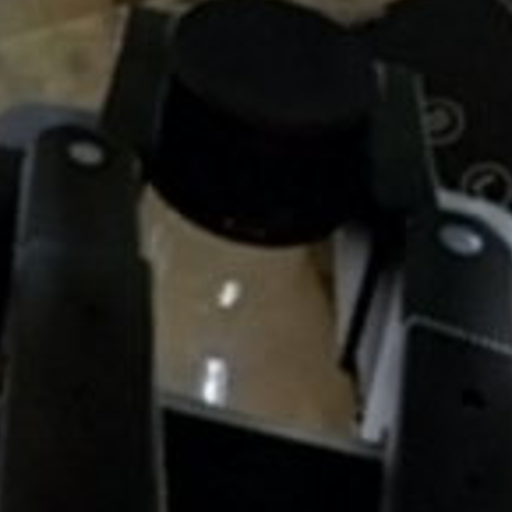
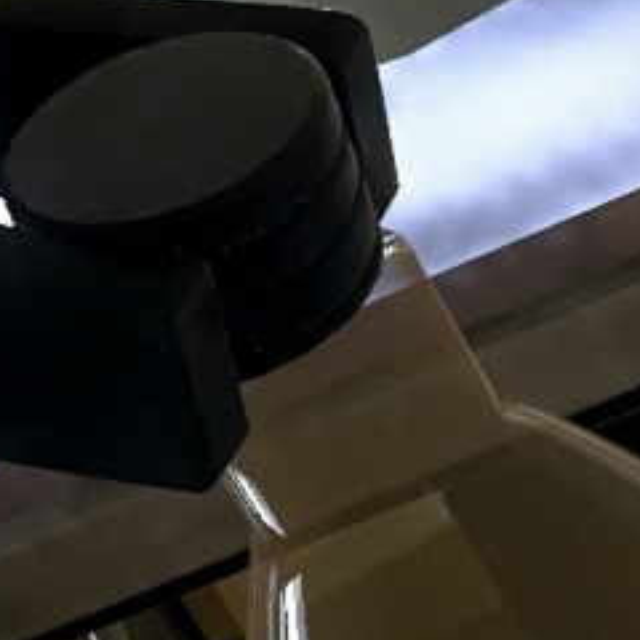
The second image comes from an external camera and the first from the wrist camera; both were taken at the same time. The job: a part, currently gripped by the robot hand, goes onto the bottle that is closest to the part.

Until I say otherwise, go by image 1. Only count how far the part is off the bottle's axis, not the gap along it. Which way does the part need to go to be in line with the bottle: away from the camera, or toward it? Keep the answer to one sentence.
It needs to go away from the camera.
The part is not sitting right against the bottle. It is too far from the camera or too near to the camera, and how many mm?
Too near to the camera, by 3.5 mm.
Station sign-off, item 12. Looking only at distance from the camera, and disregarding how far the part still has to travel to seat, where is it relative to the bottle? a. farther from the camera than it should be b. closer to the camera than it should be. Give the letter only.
b
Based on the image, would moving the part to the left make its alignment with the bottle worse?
No
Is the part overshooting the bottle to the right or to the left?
right
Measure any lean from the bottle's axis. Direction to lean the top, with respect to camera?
Toward the camera.
